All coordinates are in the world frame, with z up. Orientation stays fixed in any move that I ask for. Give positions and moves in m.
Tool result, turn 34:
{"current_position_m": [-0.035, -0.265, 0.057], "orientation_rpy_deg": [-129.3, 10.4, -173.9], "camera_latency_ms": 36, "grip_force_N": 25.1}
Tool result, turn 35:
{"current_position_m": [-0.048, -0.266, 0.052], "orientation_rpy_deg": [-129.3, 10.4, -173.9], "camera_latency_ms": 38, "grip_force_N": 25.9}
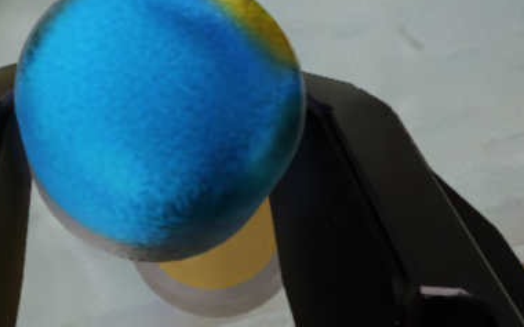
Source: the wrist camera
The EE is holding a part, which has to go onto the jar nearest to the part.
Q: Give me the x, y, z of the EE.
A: [-0.048, -0.266, 0.052]
